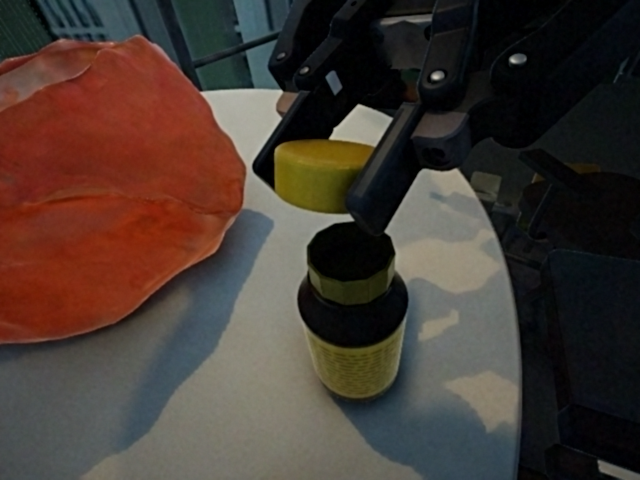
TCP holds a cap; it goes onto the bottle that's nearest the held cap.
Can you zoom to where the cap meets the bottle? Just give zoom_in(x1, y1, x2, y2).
zoom_in(250, 110, 480, 340)
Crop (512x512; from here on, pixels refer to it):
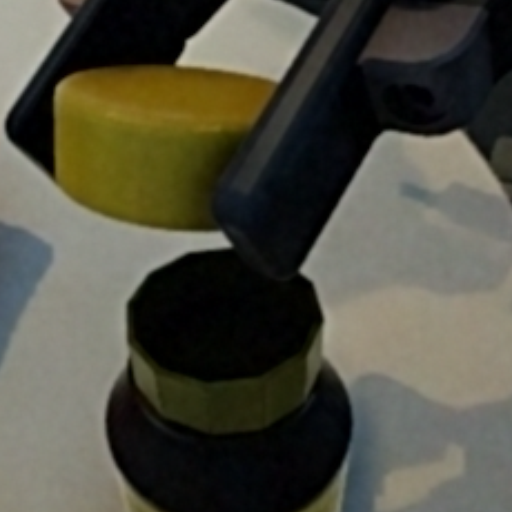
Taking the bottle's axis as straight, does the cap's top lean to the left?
No
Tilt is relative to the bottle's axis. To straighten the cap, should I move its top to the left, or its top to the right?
Top to the left
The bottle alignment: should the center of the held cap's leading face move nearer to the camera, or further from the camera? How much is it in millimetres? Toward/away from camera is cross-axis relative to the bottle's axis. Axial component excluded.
Nearer, 8.8 mm
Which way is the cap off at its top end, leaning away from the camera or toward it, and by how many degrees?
Away from the camera, 15°
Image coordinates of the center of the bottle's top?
(221, 310)
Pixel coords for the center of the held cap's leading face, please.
(180, 186)
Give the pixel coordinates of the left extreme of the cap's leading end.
(57, 179)
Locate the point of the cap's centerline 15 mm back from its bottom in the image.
(187, 97)
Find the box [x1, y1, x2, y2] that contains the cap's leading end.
[56, 150, 304, 237]
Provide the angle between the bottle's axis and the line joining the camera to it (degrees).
45°
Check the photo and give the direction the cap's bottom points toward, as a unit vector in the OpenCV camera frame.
[-0.06, 0.88, 0.48]
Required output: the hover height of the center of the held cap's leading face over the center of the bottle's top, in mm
21.6 mm
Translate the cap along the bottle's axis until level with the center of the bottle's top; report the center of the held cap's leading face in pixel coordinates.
(189, 280)
